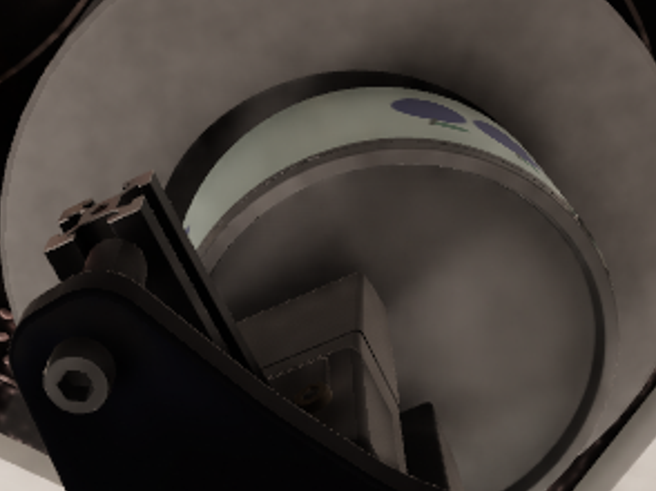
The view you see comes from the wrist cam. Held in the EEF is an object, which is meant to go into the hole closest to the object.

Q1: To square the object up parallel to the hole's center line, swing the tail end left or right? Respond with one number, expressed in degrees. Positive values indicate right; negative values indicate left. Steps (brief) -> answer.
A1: Leading end at (374,281)
30 mm back along its center line: (399,368)
If it were straight, that would be at (389,383)
The difference has a component of 11.9 px right
At about 7.28 px/mm, that's 11.9 / 7.28 = 1.6 mm
Its tail end leans asin(1.6 / 30) = 3° that way, so its leading end points left
Answer: -3
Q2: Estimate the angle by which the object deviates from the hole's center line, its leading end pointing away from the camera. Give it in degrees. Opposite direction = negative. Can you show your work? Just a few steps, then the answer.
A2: If it were straight, the object would be seen about 28° from end-on
It's seen about 24° from end-on
Its tail end leans 28 - 24 = 4° towards the camera, so its leading end points away from the camera
Answer: +4
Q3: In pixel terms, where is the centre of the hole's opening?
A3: (354,266)
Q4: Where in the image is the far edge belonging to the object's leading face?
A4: (396,448)
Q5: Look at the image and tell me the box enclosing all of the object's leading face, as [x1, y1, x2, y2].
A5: [174, 87, 567, 450]
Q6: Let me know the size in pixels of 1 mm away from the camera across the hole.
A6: 5.4
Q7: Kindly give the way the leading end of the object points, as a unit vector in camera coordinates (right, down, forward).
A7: [-0.16, -0.37, 0.91]
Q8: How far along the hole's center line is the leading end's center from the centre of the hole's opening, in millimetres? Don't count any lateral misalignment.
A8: 4.9 mm
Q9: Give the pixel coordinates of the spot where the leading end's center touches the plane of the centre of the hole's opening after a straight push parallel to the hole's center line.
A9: (372,267)
